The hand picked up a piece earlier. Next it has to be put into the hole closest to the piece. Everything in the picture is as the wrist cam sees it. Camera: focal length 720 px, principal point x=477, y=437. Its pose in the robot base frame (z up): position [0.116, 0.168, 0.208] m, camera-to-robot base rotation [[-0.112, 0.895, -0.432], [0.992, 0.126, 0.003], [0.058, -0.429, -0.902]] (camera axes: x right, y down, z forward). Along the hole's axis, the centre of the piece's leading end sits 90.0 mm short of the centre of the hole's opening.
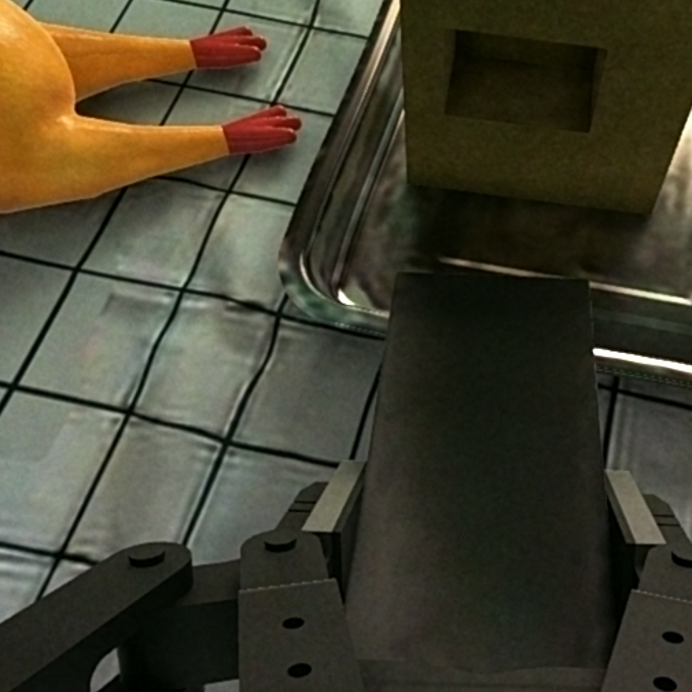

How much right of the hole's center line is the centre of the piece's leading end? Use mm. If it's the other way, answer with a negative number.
0.0
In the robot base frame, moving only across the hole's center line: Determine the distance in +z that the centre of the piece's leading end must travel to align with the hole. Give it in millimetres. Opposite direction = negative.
+0.2
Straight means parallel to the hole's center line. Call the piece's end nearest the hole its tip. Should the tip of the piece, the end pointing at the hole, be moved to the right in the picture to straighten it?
Yes
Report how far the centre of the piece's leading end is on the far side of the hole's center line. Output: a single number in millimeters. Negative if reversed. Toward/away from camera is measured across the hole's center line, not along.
+0.2
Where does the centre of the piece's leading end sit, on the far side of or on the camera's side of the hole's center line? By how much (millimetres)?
0.2 mm to the far side
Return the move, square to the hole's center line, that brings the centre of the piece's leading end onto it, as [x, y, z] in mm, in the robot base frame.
[0.0, 0.0, 0.2]
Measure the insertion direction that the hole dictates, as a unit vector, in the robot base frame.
[-1.00, 0.00, 0.00]
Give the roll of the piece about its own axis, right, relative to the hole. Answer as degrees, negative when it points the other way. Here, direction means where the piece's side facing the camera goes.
-3
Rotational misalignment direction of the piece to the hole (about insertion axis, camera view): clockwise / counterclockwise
counterclockwise
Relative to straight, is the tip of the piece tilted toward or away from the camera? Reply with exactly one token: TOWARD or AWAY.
AWAY
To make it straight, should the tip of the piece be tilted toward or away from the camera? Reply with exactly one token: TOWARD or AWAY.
TOWARD
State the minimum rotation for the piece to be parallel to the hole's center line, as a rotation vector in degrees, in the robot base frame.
[0, 13, -3]
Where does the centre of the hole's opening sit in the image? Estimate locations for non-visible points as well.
x=521, y=83
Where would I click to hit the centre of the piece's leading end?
x=491, y=317
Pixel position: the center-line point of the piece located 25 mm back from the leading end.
x=489, y=387
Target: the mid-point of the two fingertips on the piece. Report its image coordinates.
x=483, y=515
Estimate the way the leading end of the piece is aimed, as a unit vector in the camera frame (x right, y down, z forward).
[0.04, -0.78, 0.63]
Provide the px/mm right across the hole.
3.2
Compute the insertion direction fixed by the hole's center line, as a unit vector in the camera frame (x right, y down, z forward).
[0.11, -0.89, 0.43]
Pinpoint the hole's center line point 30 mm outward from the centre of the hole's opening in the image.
x=512, y=152
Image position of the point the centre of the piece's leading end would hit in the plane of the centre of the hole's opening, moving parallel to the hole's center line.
x=521, y=84
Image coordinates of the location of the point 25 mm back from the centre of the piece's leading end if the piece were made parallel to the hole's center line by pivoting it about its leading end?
x=481, y=400
